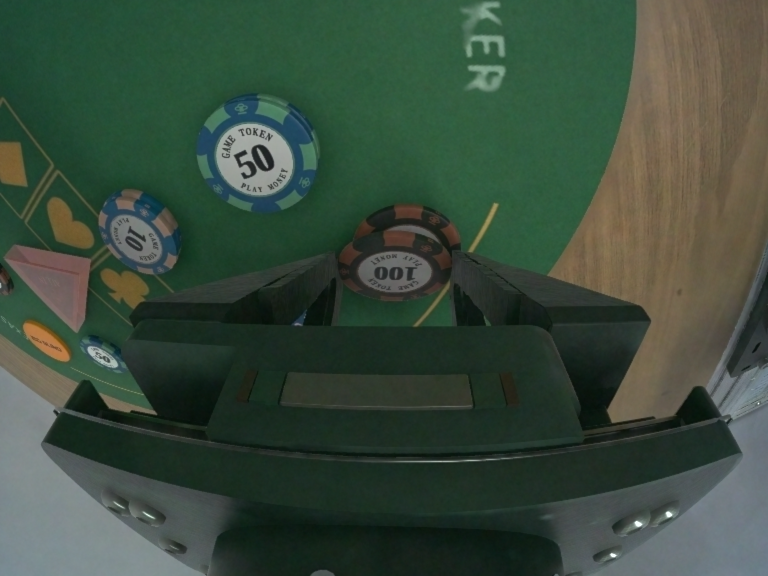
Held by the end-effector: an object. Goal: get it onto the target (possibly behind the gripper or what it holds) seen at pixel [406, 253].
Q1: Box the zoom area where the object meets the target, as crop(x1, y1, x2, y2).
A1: crop(310, 170, 550, 410)
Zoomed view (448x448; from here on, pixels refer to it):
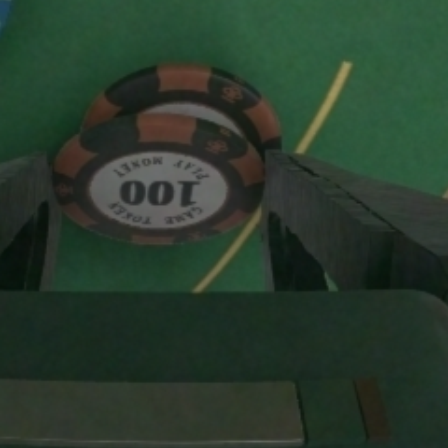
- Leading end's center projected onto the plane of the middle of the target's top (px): [158, 156]
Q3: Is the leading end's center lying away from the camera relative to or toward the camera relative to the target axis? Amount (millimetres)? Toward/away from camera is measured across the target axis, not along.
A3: 0.0 mm
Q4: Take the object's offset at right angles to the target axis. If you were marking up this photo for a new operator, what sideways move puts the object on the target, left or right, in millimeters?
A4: Right, 4.2 mm
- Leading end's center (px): [158, 179]
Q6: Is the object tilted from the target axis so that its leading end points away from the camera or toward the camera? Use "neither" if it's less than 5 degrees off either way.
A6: Toward
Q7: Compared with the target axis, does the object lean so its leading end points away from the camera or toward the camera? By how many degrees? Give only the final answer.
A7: Toward, 13 degrees
